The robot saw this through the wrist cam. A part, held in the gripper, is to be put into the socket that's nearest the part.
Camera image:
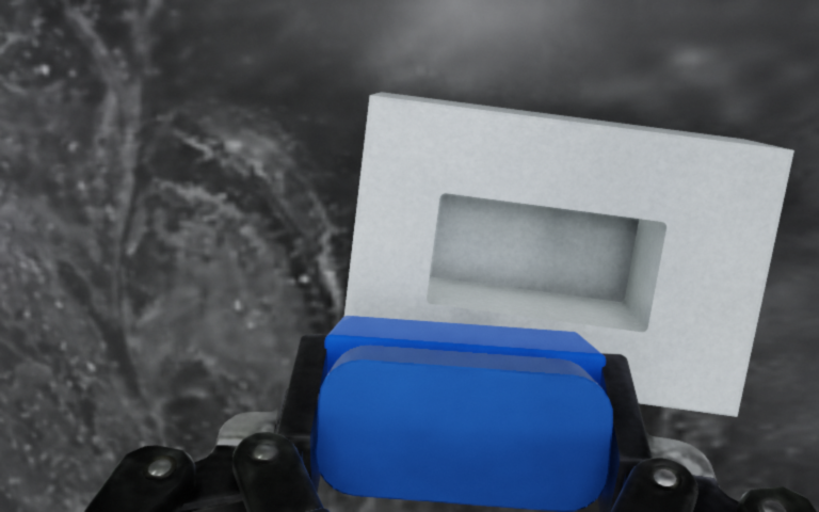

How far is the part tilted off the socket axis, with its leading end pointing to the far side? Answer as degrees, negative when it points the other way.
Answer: 8
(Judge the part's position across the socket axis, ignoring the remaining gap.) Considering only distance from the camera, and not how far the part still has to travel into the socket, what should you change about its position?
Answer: Move it closer to the camera
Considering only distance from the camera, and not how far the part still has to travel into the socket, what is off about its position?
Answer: It is too far from the camera
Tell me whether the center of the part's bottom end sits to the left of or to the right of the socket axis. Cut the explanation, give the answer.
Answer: left
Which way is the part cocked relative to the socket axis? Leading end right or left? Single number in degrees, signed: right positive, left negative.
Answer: -3
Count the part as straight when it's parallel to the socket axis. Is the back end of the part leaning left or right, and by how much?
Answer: Right, 3°
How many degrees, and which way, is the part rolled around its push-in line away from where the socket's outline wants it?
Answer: 4° counterclockwise.
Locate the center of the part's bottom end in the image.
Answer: (456, 381)
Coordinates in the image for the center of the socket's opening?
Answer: (544, 263)
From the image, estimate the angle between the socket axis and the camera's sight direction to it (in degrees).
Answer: 13
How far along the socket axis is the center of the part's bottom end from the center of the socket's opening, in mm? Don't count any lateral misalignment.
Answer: Can't tell exactly from nearly end-on: probably 16 to 43 mm. A side view would settle it.
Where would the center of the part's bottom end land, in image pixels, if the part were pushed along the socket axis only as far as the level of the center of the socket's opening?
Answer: (455, 354)
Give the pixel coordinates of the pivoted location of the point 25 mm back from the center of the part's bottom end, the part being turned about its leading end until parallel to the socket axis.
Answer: (457, 416)
